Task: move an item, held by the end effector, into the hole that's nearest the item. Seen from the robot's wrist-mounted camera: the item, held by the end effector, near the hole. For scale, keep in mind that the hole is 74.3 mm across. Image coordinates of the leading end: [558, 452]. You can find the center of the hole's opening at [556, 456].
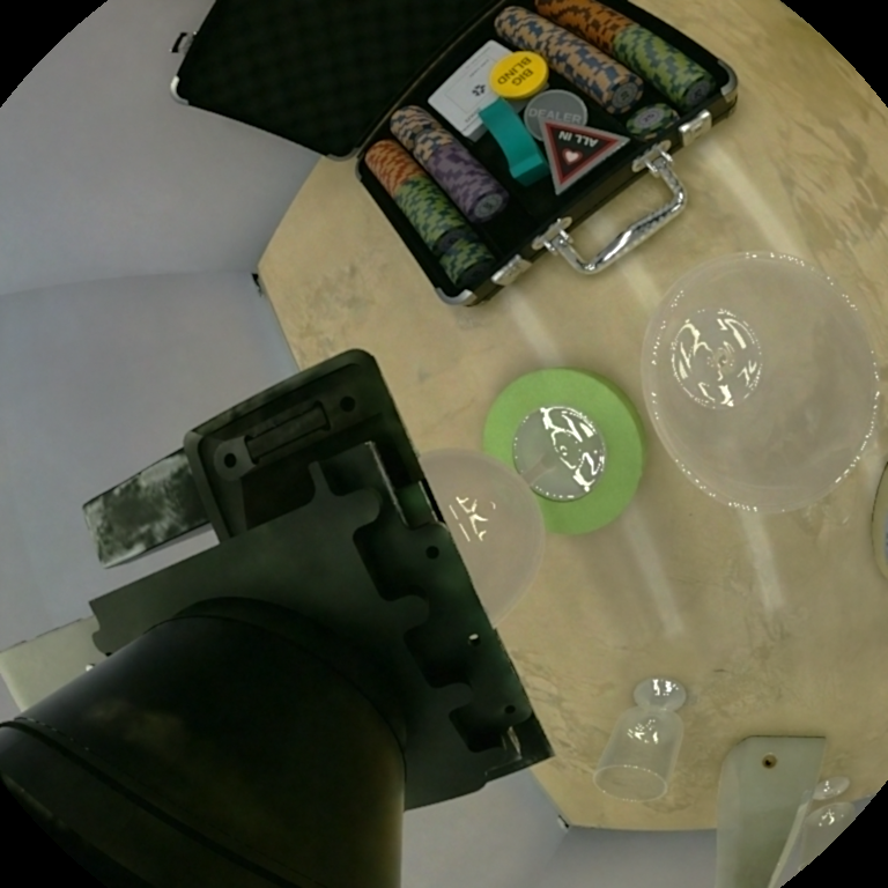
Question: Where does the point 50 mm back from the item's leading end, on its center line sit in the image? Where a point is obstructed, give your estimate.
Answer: [533, 474]

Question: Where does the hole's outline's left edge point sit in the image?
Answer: [512, 447]

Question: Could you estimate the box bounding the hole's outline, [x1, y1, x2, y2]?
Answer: [512, 406, 604, 502]

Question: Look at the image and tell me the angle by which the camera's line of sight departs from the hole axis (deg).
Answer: 25°

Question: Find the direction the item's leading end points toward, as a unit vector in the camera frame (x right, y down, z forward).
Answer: [0.57, -0.25, 0.78]

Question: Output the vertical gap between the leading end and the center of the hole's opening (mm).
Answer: 7.1 mm

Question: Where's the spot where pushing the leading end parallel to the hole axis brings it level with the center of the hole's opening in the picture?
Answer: [562, 449]

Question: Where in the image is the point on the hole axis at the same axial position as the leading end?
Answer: [553, 458]

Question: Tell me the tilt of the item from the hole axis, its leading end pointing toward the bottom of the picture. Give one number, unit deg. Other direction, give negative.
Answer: -1

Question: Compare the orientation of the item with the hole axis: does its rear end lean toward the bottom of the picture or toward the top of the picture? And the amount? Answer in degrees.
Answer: Down, 1°

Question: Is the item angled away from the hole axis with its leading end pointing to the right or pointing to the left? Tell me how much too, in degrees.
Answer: Left, 1°

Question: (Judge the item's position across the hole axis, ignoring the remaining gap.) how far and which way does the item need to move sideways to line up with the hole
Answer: 4.0 mm left

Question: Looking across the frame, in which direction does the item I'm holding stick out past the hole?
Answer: To the right.

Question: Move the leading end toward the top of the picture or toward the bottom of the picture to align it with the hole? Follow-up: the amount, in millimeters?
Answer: Down, 5.7 mm
